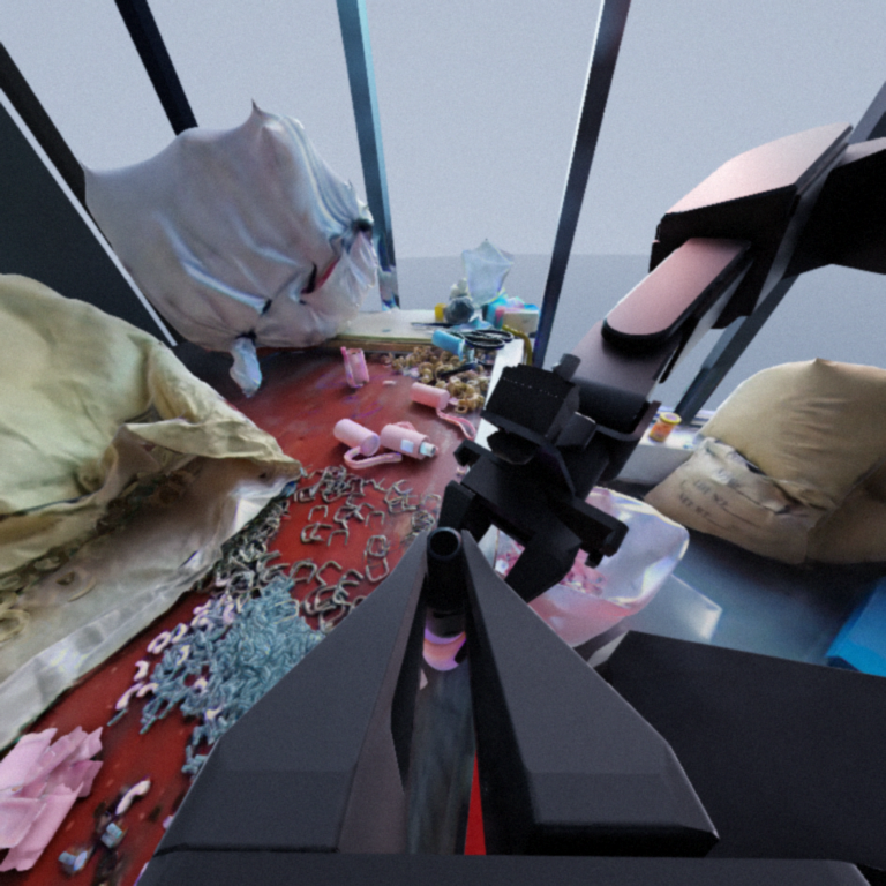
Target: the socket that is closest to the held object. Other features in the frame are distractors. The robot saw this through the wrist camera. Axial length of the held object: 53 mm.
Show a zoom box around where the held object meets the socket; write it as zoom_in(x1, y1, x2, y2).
zoom_in(330, 490, 520, 680)
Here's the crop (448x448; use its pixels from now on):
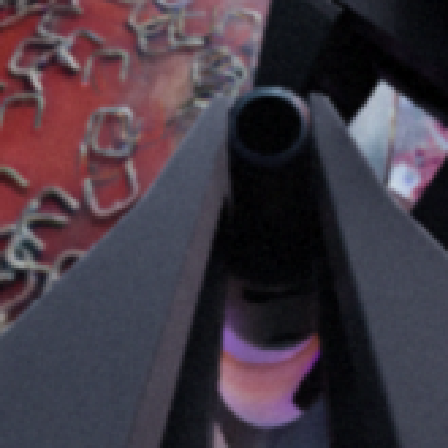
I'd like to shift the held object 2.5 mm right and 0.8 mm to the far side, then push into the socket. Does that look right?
Not yet. That move goes the wrong way. Tilt the held object's back end 4.2° to the near side, pivoting on its bottom. Move the held object 2.5 mm left and 0.8 mm to the far side. Then slide it straight in.
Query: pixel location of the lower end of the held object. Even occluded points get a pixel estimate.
(273, 272)
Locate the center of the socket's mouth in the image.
(262, 282)
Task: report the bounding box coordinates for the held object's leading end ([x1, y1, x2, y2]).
[207, 205, 339, 352]
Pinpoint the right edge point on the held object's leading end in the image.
(338, 266)
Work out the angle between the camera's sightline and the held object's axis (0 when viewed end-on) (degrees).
21.6°
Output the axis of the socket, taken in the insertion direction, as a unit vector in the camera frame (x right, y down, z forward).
[0.03, 0.76, 0.65]
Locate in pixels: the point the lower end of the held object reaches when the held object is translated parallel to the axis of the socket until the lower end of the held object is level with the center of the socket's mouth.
(273, 285)
